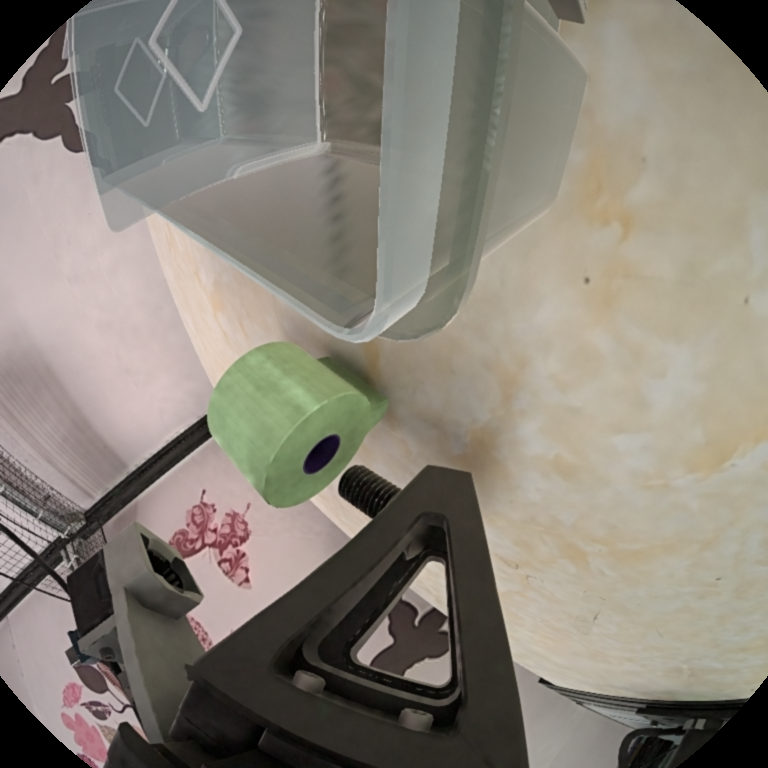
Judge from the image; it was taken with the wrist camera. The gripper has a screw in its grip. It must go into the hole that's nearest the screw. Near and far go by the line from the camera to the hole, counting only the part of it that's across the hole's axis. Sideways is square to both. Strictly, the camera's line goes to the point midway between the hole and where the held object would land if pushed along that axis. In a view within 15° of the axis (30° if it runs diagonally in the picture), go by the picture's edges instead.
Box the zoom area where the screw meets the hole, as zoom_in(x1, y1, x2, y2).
zoom_in(270, 400, 480, 610)
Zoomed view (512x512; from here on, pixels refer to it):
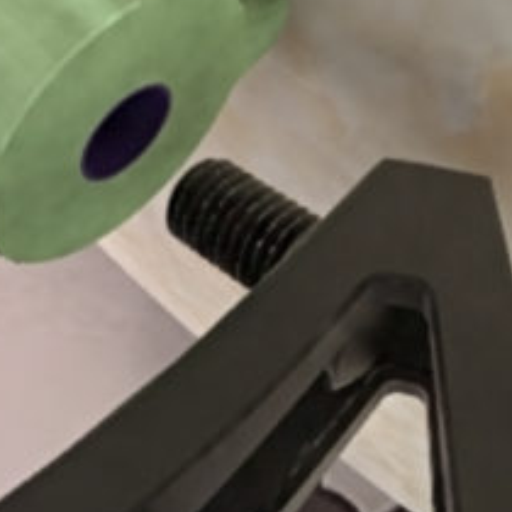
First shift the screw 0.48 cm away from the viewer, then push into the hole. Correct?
No. That move goes the wrong way. Swing the screw's back end 6 degrees toward the bottom of the picture and 13 degrees away from the viewer, pivoting on its leading end. Shift the screw 0.48 cm toward the viewer. Then slide it straight in.
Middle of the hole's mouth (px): (127, 133)
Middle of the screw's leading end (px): (194, 195)
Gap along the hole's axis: 1.23 cm
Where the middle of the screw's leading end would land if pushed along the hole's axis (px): (136, 144)
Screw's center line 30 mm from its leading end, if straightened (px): (354, 328)
